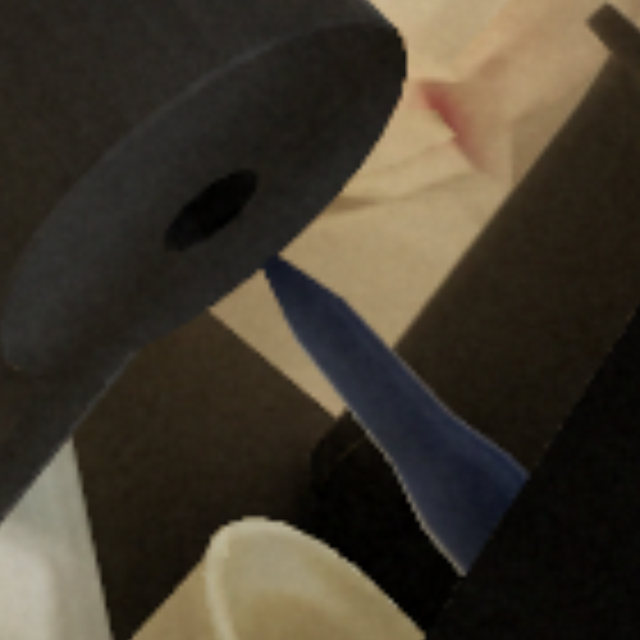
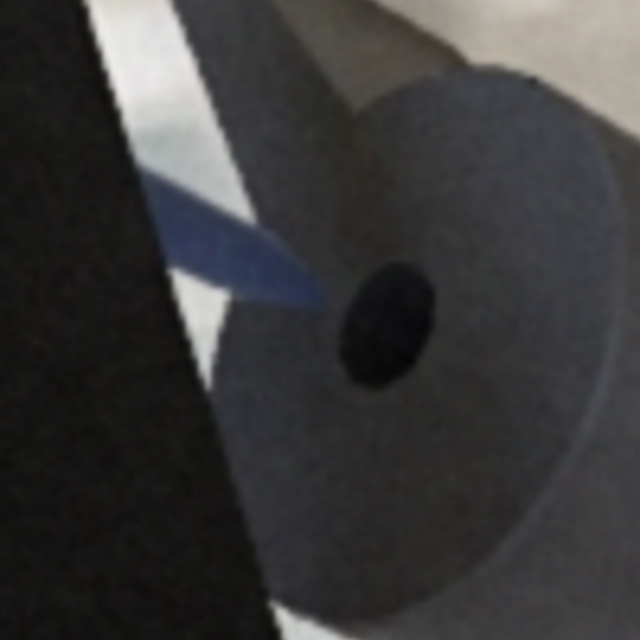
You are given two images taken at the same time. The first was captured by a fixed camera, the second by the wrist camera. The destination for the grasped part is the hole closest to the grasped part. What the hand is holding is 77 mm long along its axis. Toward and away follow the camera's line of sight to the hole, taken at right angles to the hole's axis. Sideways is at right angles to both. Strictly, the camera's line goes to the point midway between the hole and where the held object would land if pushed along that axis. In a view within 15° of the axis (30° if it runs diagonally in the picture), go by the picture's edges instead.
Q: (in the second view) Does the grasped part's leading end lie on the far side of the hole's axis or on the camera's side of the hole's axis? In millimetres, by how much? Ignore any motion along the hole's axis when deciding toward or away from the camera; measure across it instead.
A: 1.5 mm to the camera's side
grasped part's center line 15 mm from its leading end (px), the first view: [374, 383]

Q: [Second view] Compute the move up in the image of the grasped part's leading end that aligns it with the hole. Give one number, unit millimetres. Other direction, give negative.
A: 0.5
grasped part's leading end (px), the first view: [269, 260]
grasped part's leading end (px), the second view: [321, 298]
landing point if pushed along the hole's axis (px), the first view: [218, 200]

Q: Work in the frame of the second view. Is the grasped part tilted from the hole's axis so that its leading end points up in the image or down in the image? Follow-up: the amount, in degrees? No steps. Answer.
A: 1 degree up
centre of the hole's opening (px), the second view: [386, 324]
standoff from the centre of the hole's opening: 8.0 mm
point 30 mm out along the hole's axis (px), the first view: [415, 456]
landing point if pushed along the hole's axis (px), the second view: [393, 335]
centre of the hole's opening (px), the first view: [211, 211]
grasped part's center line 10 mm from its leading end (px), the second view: [225, 251]
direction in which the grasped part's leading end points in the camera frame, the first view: [-0.58, -0.71, 0.41]

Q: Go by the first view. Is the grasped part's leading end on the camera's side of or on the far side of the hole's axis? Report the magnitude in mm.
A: 1.0 mm to the camera's side

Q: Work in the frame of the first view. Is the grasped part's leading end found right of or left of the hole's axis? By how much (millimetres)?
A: 1.2 mm right

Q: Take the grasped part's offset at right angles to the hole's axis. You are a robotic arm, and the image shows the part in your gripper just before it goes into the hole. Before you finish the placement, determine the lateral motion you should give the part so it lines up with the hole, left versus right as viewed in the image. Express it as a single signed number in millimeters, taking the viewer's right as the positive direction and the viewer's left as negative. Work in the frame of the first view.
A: -1.2 mm
